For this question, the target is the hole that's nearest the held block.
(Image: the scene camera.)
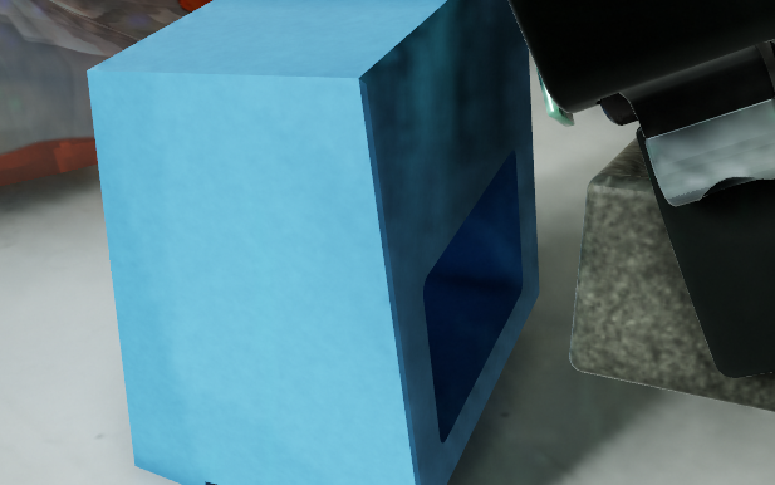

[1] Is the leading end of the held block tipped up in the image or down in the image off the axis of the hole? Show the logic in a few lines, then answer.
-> Leading end at (608, 235)
10 mm back along its center line: (667, 244)
If it were straight, that would be at (667, 240)
The difference has a component of 3.6 px down in the image
At about 5.92 px/mm, that's 3.6 / 5.92 = 0.6 mm
Its back end leans asin(0.6 / 10) = 3° that way, so its leading end points up in the image
Final answer: Up
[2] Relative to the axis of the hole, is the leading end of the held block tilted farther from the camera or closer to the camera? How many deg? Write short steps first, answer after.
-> If it were straight, the held block would be seen about 80° from end-on
It's seen about 81° from end-on
Its back end leans 81 - 80 = 1° farther from the camera, so its leading end points closer to the camera
Final answer: 1° closer
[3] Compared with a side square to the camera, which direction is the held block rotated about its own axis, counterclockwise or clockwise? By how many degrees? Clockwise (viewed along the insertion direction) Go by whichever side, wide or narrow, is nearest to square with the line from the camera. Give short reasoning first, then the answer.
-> Across its leading end, its midline runs from (598, 318) to (618, 147)
Square to the camera, that would run from (593, 323) to (622, 146)
So it's rolled about 17° counterclockwise
Final answer: 17° counterclockwise
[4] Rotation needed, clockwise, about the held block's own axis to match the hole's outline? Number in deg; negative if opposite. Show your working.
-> Across its leading end, its midline runs from (598, 318) to (618, 147)
Matched to the hole, that would run from (603, 309) to (613, 153)
So it's rolled about 14° clockwise
Final answer: -14
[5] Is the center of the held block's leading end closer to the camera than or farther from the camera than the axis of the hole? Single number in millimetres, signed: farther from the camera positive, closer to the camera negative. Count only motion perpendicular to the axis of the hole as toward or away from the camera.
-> -1.4
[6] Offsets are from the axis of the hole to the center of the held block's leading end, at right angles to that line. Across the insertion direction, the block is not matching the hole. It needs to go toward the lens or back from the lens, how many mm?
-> Back from the lens, 1.4 mm.
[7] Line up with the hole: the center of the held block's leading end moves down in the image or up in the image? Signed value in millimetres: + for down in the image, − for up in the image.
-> 11.5
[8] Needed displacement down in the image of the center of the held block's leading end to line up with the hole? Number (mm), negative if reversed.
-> 11.5
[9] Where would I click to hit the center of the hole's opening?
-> (480, 287)
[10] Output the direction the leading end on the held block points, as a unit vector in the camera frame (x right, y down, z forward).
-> [-0.91, -0.16, 0.39]
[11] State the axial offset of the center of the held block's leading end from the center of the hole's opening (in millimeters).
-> 22.2
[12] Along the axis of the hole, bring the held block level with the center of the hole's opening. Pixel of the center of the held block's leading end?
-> (485, 224)
